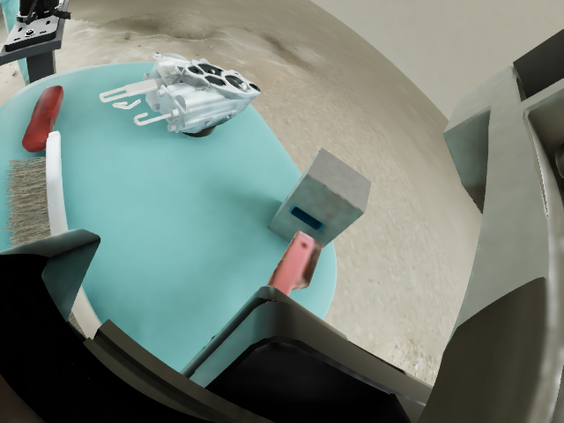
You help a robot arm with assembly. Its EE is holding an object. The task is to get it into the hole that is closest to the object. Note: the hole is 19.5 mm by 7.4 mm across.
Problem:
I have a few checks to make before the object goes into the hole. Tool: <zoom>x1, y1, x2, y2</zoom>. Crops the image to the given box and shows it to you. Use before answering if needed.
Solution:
<zoom>250, 170, 390, 310</zoom>
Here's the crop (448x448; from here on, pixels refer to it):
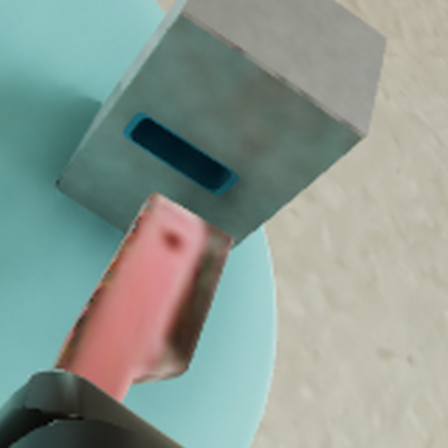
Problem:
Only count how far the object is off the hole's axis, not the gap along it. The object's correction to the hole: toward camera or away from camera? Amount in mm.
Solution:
Toward camera, 7.0 mm.
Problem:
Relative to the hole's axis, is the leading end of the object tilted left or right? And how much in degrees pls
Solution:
0°
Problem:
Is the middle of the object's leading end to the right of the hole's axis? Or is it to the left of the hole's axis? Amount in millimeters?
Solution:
right, 6.4 mm
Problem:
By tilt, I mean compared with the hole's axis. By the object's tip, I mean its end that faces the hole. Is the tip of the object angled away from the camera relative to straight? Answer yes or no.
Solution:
yes
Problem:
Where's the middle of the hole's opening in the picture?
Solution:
x=180, y=155
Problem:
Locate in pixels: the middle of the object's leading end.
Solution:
x=190, y=218
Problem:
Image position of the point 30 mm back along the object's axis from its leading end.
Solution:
x=137, y=344
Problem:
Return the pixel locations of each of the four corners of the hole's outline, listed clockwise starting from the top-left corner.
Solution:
x=144, y=115, x=234, y=174, x=214, y=193, x=127, y=136
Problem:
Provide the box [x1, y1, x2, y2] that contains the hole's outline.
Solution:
[127, 115, 234, 193]
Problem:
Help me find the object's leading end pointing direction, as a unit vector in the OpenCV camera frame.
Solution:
[0.36, -0.59, 0.72]
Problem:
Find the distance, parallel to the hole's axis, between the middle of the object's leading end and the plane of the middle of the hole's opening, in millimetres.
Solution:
6.8 mm
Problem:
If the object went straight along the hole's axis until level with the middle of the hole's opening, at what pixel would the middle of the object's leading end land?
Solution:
x=201, y=192
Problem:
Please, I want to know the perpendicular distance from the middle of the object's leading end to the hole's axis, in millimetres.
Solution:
9.5 mm
